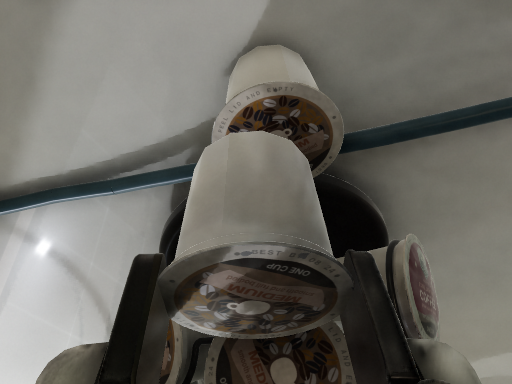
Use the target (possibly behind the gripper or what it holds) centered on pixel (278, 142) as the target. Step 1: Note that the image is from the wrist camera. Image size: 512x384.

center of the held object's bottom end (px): [252, 172]
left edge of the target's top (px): [212, 149]
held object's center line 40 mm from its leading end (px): [254, 282]
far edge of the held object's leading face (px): [257, 208]
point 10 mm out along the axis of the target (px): [280, 159]
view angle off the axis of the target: 37.7°
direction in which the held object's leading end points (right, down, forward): [-0.02, -0.75, 0.66]
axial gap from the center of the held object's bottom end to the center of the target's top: 24.4 mm
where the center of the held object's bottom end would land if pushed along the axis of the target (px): [249, 128]
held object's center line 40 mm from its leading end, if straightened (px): [258, 276]
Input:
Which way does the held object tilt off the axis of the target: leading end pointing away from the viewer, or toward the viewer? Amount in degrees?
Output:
toward, 4.4°
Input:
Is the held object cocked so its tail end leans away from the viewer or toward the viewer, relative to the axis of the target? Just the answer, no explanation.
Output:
away
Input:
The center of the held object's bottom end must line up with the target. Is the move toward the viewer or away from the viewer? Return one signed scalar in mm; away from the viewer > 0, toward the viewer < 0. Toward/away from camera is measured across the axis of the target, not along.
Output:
7.8
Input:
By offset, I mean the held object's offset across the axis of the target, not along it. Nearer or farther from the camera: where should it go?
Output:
farther
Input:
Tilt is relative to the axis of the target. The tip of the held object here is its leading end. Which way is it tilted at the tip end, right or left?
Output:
right
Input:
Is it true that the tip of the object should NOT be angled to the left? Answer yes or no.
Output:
no
